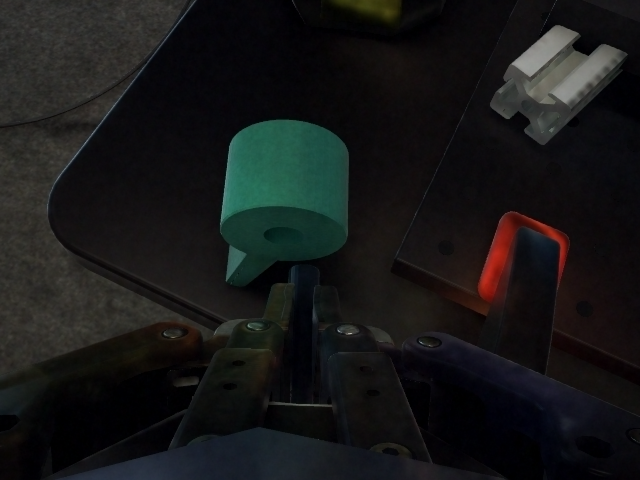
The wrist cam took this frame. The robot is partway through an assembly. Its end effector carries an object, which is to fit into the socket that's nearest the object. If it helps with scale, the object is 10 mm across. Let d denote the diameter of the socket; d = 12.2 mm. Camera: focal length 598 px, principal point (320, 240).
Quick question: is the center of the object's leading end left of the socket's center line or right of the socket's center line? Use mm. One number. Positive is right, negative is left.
+6.9

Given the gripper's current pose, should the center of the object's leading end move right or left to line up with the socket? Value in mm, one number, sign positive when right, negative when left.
-6.9

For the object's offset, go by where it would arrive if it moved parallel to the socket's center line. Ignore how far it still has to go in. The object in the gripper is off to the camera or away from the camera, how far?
Away from the camera, 19.6 mm.

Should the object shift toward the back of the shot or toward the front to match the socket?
Toward the front

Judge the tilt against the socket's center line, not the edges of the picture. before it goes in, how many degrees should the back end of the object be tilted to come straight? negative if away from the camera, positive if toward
-6°

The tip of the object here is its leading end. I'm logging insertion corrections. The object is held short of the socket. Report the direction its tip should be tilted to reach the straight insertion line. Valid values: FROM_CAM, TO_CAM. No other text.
TO_CAM

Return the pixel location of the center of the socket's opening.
(283, 236)

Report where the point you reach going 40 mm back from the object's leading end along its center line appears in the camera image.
(300, 391)

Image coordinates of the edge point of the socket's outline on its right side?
(304, 237)

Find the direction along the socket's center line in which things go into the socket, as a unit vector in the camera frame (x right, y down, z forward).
[0.03, -0.90, 0.43]

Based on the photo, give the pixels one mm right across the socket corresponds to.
3.4

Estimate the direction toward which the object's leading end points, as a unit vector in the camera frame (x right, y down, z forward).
[0.02, -0.85, 0.52]

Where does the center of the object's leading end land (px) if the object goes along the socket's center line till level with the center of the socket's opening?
(304, 263)

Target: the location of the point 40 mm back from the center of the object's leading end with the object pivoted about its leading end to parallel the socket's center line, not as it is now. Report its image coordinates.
(298, 395)
